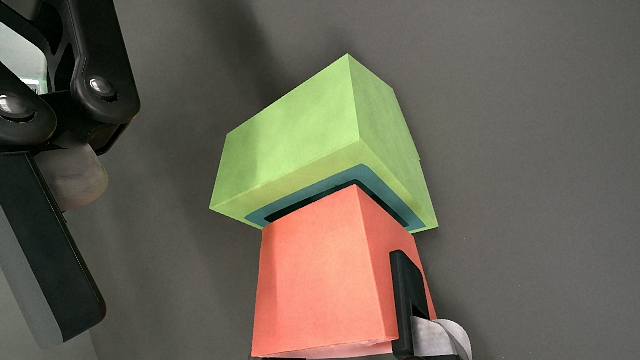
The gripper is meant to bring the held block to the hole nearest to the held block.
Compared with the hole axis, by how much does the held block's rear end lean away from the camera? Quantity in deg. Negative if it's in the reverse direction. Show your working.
If it were straight, the held block would be seen about 68° from end-on
It's seen about 63° from end-on
Its rear end leans 68 - 63 = 5° closer to the camera, so its leading end points farther from the camera
Final answer: -5

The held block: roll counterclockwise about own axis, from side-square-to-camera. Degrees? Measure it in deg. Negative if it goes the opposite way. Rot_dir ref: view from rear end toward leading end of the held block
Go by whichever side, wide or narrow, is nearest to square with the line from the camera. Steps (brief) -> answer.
Across its leading end, its midline runs from [296, 246] to [389, 213]
Square to the camera, that would run from [282, 234] to [394, 228]
So it's rolled about 32° counterclockwise
Final answer: +32

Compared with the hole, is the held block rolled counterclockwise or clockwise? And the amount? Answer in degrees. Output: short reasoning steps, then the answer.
Across its leading end, its midline runs from [296, 246] to [389, 213]
Matched to the hole, that would run from [295, 246] to [390, 213]
So it's rolled about 1° counterclockwise
Final answer: Counterclockwise, 1°
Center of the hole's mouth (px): [337, 221]
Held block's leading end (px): [338, 231]
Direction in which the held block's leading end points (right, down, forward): [-0.02, -0.79, 0.62]
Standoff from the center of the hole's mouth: 7.7 mm
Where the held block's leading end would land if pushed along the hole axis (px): [337, 218]
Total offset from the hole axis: 4.0 mm
